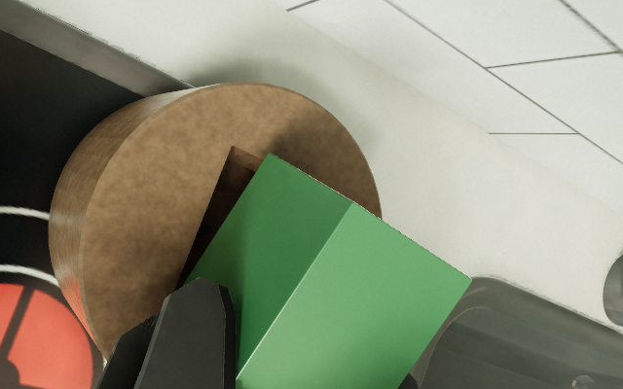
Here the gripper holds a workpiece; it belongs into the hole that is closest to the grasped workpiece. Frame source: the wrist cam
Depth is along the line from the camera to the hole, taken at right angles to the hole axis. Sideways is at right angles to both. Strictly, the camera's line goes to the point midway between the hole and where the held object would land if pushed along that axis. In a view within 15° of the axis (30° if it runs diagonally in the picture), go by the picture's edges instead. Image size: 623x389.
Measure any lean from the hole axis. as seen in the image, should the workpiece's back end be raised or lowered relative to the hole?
it should be raised.
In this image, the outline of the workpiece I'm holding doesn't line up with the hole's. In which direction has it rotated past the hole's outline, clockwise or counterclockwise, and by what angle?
Clockwise, 7°.
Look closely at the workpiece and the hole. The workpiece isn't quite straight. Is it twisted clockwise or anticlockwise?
clockwise
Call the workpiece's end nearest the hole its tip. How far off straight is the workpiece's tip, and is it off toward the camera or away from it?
6°, away from the camera
